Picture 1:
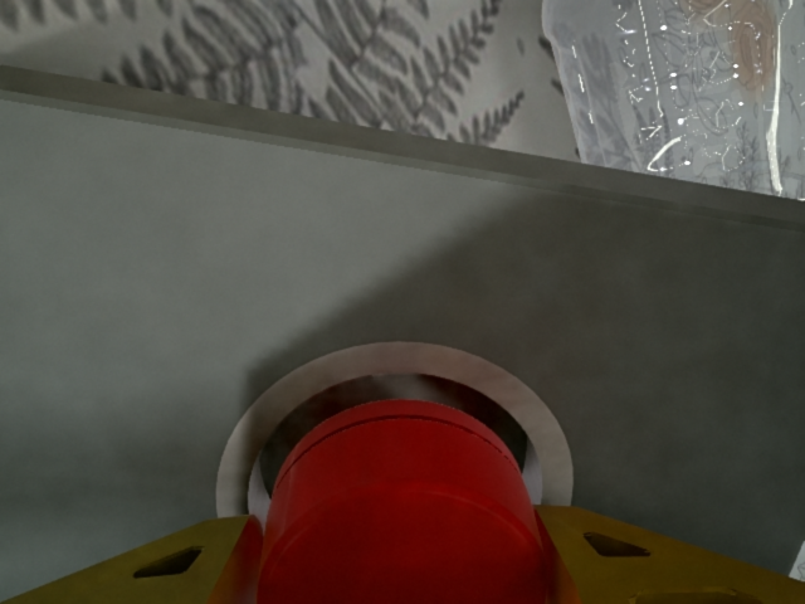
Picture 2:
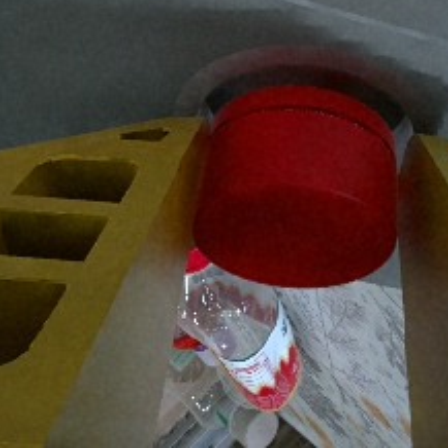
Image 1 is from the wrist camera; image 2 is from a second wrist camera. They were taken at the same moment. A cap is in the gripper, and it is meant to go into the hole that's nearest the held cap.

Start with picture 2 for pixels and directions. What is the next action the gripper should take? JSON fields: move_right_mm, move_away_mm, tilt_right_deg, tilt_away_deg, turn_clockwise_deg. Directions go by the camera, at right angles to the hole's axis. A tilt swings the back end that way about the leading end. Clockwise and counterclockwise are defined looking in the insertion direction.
{"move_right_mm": 0.2, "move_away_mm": -0.1, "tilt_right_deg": 0, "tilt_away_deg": 0, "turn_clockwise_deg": 0}
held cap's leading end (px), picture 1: (399, 510)
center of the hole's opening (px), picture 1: (397, 505)
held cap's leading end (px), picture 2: (300, 148)
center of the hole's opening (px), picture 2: (301, 142)
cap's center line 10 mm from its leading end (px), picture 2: (295, 202)
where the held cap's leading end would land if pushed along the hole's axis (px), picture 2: (300, 142)
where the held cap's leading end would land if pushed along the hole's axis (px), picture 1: (399, 504)

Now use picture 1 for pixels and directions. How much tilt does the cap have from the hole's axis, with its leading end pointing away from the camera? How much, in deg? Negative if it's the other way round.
0
